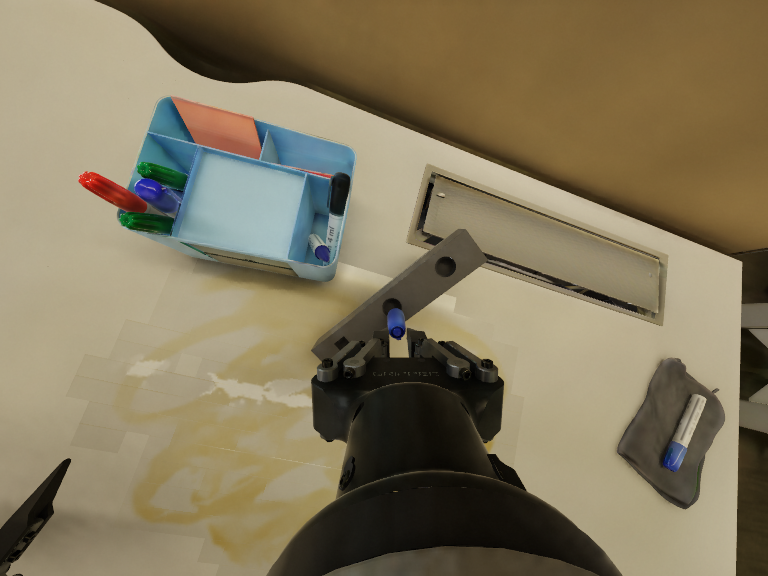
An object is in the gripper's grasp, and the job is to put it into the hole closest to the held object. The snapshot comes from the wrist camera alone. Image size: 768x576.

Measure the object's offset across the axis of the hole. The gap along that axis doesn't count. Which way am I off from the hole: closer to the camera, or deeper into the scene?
Deeper into the scene.
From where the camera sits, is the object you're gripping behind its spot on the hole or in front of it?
Behind
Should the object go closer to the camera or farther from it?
Closer
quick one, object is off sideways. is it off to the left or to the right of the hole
to the right
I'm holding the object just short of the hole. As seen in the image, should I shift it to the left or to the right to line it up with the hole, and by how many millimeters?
To the left, 4 mm
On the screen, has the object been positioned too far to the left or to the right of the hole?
It has been positioned too far to the right.
